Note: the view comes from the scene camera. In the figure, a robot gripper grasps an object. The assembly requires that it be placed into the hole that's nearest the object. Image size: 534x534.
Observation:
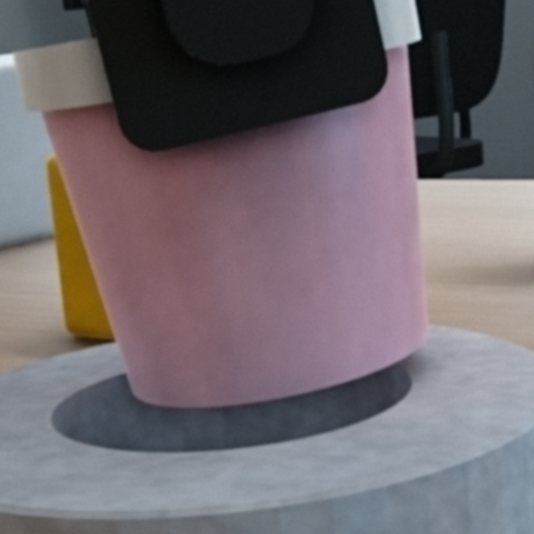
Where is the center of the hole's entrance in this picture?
(233, 395)

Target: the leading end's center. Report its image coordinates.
(281, 357)

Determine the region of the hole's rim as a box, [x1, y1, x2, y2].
[50, 349, 412, 452]

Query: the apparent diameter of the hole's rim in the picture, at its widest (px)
363 px

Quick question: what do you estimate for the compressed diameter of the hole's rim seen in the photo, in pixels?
96 px

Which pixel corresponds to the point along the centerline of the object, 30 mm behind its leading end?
(241, 156)

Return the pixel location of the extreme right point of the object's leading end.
(428, 327)

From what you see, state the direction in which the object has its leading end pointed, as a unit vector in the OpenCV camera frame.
[0.17, 0.97, 0.19]

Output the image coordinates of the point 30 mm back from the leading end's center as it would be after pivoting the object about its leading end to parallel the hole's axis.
(262, 153)

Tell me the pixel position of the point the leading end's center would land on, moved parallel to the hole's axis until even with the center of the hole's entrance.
(282, 372)

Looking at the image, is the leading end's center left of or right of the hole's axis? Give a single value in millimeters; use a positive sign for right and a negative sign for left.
7.3

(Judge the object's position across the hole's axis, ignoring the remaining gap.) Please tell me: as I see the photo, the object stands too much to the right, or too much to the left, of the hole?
Too much to the right

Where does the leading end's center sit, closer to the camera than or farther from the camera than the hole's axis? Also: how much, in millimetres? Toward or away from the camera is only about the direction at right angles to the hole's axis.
Farther, 10.0 mm

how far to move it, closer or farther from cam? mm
closer, 10.0 mm

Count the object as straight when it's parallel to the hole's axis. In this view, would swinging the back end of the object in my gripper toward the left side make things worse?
Yes

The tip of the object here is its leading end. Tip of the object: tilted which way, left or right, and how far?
6° to the right
